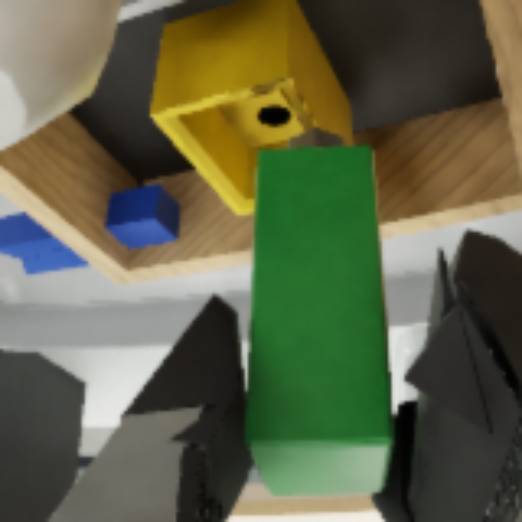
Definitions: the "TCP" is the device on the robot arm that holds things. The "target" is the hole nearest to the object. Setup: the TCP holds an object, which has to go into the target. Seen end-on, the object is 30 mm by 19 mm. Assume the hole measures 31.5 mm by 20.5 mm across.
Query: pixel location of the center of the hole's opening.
(259, 156)
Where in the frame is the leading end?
(317, 165)
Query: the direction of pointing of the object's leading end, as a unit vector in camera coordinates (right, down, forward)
[0.01, -0.72, 0.69]
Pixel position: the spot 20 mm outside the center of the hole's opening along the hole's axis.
(257, 249)
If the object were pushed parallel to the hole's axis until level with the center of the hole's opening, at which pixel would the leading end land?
(316, 143)
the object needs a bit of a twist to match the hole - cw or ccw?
ccw
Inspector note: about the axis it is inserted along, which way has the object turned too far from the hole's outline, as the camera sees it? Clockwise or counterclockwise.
clockwise
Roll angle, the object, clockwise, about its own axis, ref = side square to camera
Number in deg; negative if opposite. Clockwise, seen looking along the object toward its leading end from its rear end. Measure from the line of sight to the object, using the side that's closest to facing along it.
-2
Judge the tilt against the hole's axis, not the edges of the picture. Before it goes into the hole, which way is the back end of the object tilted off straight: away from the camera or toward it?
The back end is tilted 4° toward the camera.
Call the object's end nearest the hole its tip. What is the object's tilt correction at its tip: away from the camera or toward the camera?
The tip needs 4° toward the camera.
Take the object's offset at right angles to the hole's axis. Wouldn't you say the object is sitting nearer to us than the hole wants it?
Yes
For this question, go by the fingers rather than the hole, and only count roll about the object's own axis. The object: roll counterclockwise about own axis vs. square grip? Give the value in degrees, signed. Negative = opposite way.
+2
